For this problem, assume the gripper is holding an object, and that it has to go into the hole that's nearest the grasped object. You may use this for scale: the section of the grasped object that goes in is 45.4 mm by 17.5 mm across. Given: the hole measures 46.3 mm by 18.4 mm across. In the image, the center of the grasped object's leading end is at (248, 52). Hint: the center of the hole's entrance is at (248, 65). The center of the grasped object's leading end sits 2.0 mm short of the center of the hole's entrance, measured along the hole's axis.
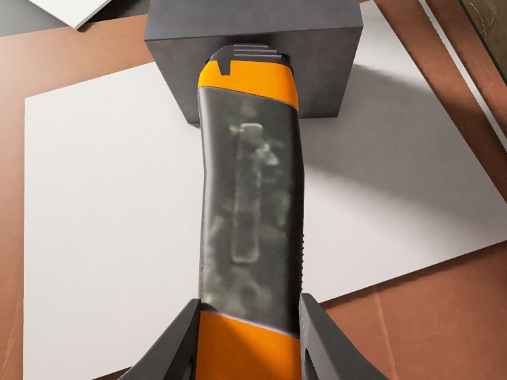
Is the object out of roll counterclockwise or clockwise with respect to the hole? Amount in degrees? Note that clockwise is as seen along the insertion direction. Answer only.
clockwise, 4°

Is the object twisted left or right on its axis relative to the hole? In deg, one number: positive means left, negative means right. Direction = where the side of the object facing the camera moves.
-4
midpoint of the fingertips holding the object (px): (250, 311)
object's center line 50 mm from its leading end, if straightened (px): (248, 140)

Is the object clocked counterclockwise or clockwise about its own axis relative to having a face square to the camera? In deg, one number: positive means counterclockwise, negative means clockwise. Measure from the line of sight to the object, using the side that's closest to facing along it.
2
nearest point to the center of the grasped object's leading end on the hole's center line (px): (248, 68)

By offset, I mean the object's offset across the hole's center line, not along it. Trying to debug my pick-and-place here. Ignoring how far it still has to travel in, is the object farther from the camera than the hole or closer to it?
Closer

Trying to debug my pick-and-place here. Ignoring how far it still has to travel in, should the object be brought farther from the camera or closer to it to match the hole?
Farther
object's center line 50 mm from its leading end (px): (247, 135)

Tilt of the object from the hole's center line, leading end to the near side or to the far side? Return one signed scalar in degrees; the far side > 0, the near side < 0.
5

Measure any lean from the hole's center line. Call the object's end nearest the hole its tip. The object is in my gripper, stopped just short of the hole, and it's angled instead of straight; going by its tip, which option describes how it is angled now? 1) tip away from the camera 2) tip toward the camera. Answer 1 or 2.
1
